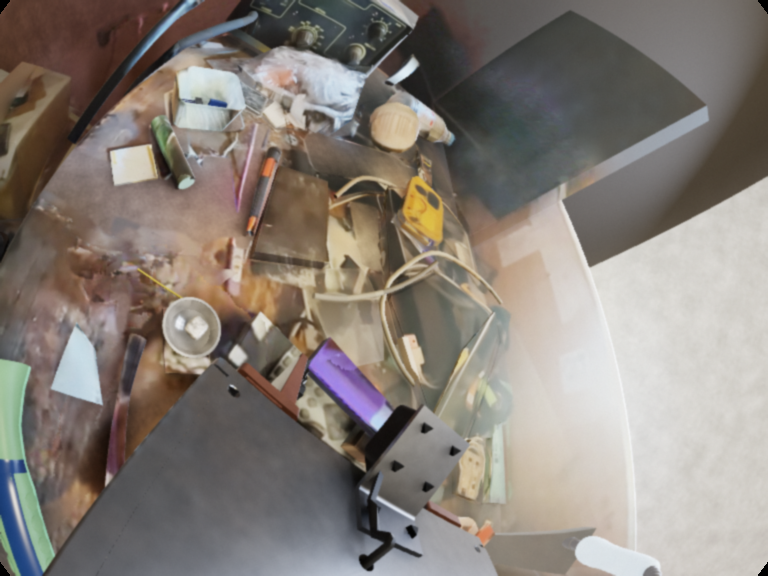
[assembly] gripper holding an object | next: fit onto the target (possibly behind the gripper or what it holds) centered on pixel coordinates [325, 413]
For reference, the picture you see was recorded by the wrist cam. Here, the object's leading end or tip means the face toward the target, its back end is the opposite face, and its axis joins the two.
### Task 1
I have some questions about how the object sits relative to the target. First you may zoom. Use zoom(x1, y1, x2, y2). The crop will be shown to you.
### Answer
zoom(130, 160, 520, 550)
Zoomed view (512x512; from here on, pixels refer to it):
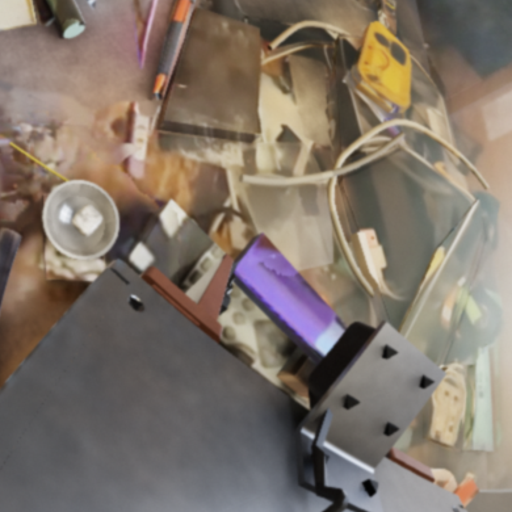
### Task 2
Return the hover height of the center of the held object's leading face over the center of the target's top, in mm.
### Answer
24 mm
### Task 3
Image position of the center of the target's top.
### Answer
(256, 333)
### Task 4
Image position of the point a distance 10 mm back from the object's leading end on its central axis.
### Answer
(299, 303)
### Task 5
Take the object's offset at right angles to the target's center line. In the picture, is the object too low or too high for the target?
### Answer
It's too high in the picture.
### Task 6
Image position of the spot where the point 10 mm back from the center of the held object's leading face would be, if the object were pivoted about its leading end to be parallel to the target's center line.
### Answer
(301, 303)
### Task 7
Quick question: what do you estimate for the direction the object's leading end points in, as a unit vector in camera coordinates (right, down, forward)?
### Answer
[-0.62, 0.37, 0.69]
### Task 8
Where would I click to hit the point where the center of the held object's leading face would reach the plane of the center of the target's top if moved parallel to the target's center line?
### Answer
(259, 312)
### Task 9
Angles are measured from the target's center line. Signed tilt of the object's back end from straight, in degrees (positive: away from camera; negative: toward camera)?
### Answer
-5°
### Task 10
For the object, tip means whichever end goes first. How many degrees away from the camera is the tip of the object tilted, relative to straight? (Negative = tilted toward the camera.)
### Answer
5°
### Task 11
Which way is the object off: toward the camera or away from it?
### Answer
Away from the camera, 4 mm.
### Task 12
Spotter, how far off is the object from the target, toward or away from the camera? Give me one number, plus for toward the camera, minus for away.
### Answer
-4 mm
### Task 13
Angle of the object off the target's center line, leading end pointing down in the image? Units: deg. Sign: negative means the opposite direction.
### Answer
0
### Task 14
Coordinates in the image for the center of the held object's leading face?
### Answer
(287, 306)
